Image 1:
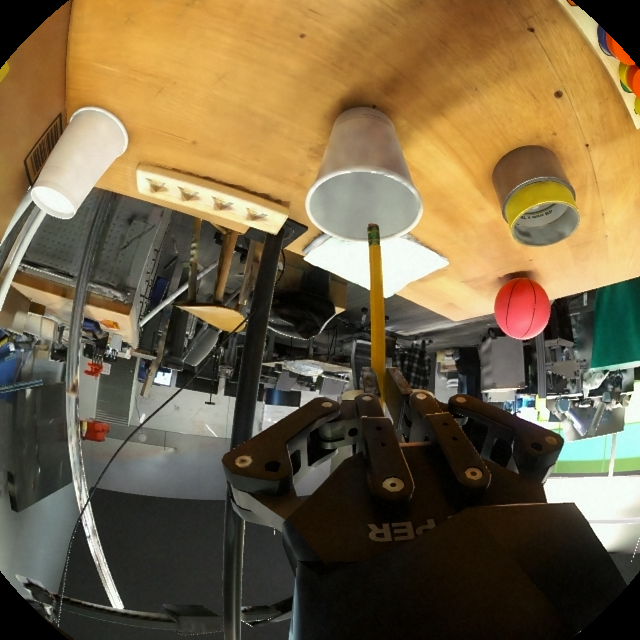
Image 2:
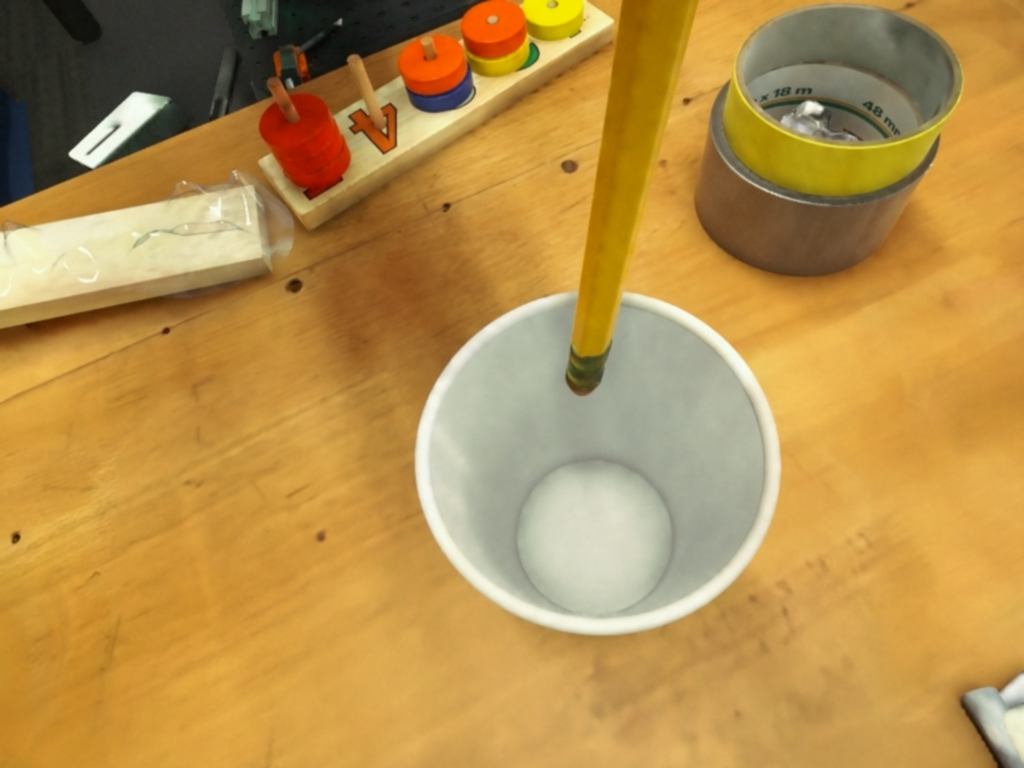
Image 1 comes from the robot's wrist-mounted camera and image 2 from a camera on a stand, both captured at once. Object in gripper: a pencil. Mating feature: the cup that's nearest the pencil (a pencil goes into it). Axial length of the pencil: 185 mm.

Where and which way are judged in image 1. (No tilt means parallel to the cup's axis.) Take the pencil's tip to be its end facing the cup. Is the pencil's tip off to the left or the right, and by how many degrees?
The left, 4°
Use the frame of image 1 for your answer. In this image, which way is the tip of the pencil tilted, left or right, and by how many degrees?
Left, 4 degrees
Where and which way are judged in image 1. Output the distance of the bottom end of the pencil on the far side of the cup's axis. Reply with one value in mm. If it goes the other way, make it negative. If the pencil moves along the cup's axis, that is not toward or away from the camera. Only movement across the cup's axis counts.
-4.3
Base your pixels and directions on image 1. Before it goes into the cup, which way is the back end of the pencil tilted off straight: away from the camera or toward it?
The back end is tilted 6° away from the camera.
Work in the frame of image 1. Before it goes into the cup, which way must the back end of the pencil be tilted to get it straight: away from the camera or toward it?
The back end must be tilted 6° toward the camera.
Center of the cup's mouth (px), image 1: (363, 211)
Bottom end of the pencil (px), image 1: (373, 223)
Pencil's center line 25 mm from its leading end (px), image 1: (374, 255)
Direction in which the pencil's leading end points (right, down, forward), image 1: [0.02, -0.98, 0.20]
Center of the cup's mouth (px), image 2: (590, 439)
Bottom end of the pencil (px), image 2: (583, 384)
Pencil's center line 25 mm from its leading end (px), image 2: (595, 325)
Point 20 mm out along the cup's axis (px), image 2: (590, 406)
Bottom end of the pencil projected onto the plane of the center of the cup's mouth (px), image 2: (584, 409)
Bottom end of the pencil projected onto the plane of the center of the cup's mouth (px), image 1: (373, 208)
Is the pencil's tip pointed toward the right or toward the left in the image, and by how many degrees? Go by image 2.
Toward the left, 7°
